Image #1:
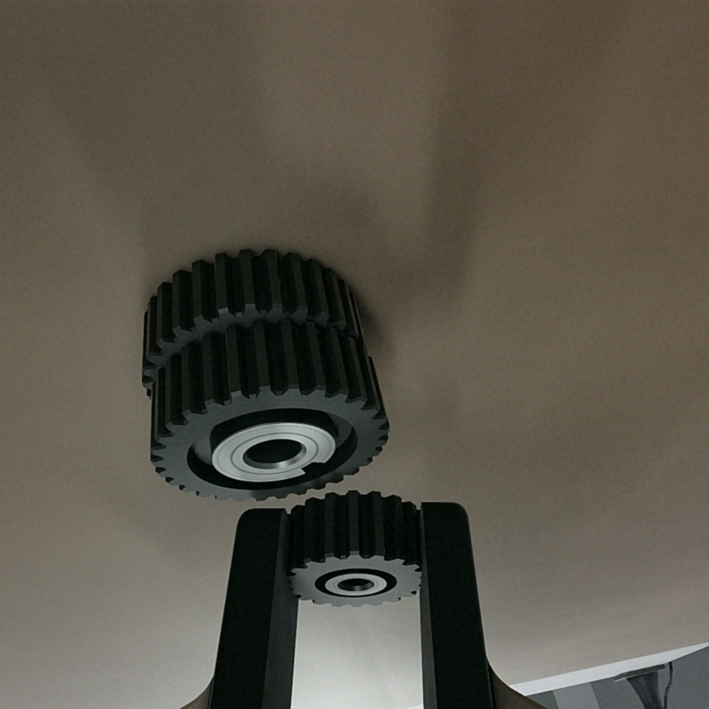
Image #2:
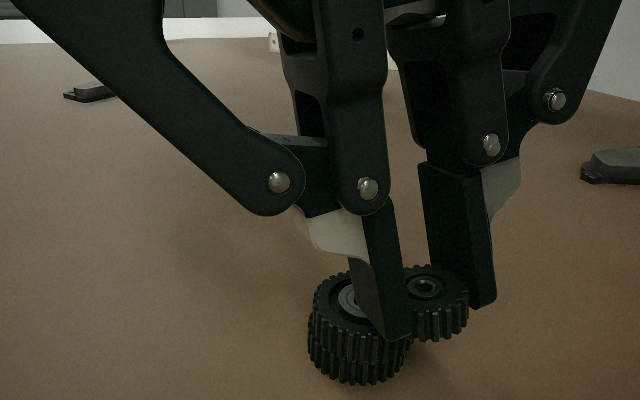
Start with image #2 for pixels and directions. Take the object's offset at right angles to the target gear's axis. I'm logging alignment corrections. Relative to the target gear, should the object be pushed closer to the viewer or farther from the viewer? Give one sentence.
It should be pushed farther from the viewer.
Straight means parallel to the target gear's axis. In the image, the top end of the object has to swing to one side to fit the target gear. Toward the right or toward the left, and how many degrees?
Toward the right, 10°
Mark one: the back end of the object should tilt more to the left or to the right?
right
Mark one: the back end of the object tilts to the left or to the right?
left
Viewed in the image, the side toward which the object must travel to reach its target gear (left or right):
Left
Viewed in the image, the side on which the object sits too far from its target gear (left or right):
Right
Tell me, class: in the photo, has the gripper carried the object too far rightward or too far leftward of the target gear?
It has carried it too far rightward.
